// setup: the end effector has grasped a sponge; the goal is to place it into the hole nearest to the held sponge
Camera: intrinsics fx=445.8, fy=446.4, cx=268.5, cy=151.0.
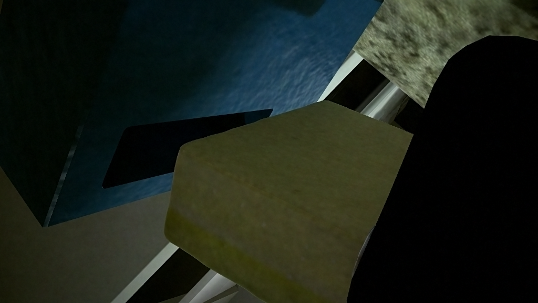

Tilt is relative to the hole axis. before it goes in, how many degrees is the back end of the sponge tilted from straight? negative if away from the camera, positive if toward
+5°
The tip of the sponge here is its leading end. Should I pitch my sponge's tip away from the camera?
No.
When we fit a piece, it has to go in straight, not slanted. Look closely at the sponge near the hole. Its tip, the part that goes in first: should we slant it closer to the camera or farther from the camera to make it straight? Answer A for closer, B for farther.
A
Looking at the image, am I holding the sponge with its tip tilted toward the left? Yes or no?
Yes
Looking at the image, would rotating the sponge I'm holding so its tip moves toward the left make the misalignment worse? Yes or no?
Yes
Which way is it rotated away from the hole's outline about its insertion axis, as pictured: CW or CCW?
CCW
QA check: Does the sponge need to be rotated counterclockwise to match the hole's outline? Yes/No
No
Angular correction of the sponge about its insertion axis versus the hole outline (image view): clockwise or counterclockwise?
clockwise
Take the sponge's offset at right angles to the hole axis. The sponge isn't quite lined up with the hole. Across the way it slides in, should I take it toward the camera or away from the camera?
away
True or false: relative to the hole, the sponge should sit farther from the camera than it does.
True
